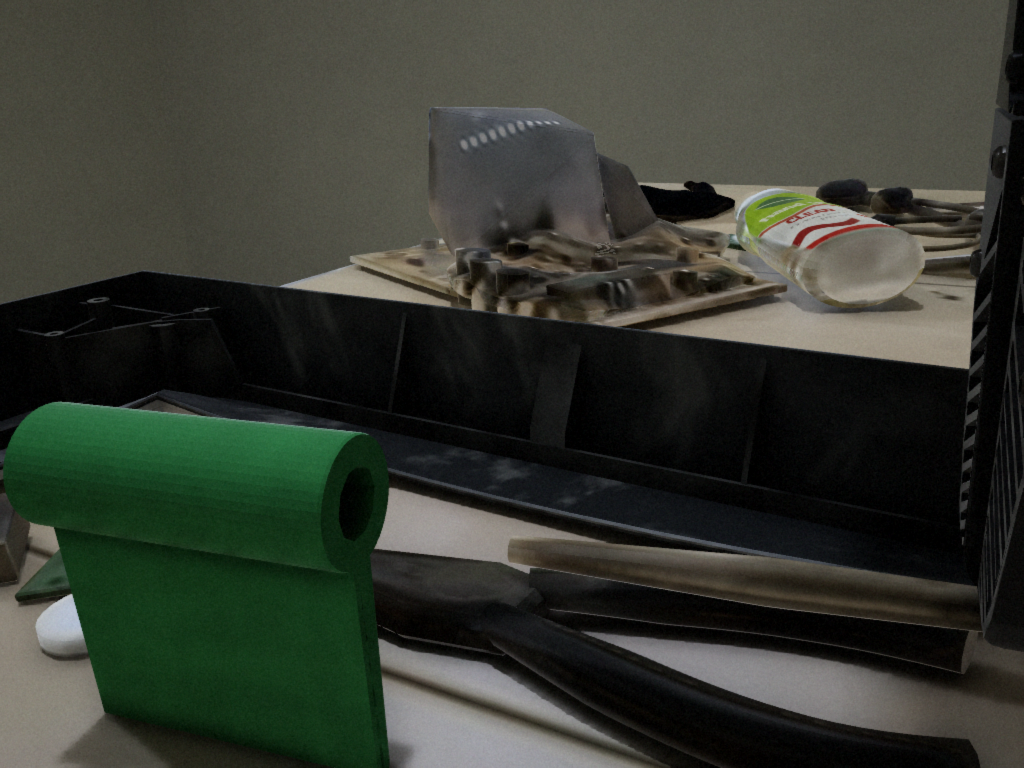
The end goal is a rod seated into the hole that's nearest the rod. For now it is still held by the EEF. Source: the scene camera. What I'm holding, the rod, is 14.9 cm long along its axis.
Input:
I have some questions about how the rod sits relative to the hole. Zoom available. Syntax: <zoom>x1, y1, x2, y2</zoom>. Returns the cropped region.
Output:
<zoom>180, 168, 780, 768</zoom>
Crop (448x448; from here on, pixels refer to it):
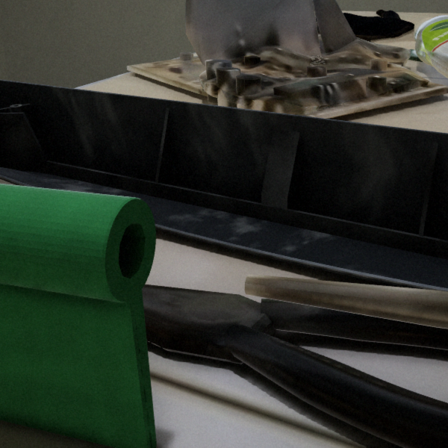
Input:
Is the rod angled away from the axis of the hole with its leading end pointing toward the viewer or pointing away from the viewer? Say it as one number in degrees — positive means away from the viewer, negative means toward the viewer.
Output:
1.9
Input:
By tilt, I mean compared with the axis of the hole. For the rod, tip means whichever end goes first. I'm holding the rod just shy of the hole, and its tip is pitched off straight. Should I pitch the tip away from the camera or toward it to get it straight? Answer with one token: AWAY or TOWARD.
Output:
TOWARD
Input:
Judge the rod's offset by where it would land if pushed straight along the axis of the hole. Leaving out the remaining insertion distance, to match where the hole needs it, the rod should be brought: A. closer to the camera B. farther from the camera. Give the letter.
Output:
A
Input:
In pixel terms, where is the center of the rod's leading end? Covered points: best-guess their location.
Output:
(248, 284)
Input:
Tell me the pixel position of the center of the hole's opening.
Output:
(132, 249)
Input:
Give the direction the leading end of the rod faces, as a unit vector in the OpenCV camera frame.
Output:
[-0.93, -0.06, 0.36]
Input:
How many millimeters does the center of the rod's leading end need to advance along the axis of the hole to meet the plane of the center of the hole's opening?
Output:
25.7 mm
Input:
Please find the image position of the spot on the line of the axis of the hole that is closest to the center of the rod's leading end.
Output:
(247, 265)
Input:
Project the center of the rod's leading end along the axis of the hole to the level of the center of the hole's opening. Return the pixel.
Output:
(133, 268)
